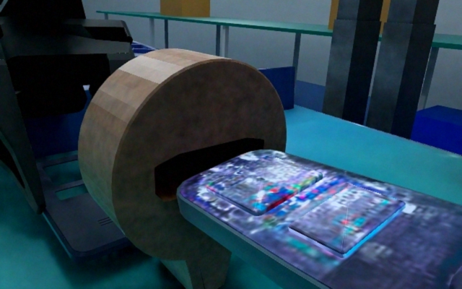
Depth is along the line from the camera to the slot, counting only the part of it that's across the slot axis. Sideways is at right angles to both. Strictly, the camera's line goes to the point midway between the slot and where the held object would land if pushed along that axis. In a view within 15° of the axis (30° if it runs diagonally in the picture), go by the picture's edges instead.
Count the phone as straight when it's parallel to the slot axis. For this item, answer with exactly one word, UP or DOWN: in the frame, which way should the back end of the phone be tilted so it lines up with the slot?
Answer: DOWN
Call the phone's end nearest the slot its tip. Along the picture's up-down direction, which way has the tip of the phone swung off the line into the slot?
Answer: Downward
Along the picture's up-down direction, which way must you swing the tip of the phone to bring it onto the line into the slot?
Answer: Upward
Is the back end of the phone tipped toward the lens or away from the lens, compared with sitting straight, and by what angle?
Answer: Toward the lens, 3.8°
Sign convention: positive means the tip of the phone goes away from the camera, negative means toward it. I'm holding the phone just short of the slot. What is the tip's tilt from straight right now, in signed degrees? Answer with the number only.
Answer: 3.8
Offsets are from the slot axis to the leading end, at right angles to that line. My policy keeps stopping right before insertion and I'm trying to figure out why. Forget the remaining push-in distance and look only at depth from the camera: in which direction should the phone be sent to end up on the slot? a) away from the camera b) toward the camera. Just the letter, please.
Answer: b
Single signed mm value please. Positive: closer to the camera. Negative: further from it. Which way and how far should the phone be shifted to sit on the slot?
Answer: 1.2
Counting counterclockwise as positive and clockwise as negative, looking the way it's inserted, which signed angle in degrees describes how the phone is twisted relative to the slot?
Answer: 8.3°
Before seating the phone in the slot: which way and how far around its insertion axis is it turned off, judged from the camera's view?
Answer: counterclockwise 8.3°
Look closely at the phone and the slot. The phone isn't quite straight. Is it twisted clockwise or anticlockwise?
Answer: anticlockwise
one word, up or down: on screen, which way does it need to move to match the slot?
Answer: up
